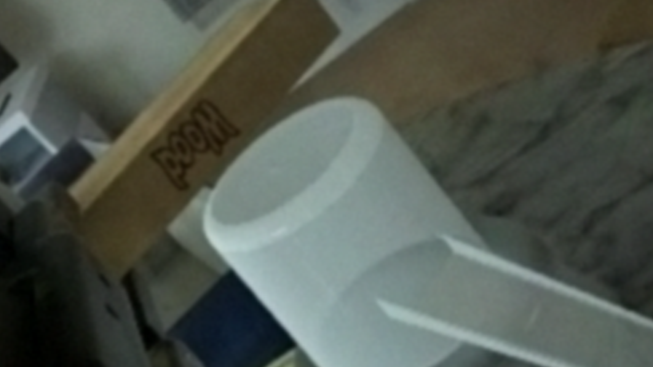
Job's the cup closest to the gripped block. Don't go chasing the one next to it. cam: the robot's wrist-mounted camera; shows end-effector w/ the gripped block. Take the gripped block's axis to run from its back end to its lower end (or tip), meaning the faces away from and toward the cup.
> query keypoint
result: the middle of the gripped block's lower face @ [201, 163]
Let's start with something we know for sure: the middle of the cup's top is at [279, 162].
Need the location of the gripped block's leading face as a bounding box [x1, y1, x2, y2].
[65, 31, 343, 296]
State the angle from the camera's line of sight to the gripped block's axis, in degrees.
74.4 degrees
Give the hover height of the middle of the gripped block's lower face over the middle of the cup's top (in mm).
12.3 mm
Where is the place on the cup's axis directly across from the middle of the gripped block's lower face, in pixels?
[244, 121]
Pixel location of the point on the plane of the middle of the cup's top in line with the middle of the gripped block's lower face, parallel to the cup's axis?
[236, 204]
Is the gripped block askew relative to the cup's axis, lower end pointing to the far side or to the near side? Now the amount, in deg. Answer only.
Near side, 4.4 degrees
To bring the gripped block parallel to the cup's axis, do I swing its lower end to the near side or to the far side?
Far side
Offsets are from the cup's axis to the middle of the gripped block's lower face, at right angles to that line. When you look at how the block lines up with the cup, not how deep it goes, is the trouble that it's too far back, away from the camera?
No
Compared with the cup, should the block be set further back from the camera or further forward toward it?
Further back
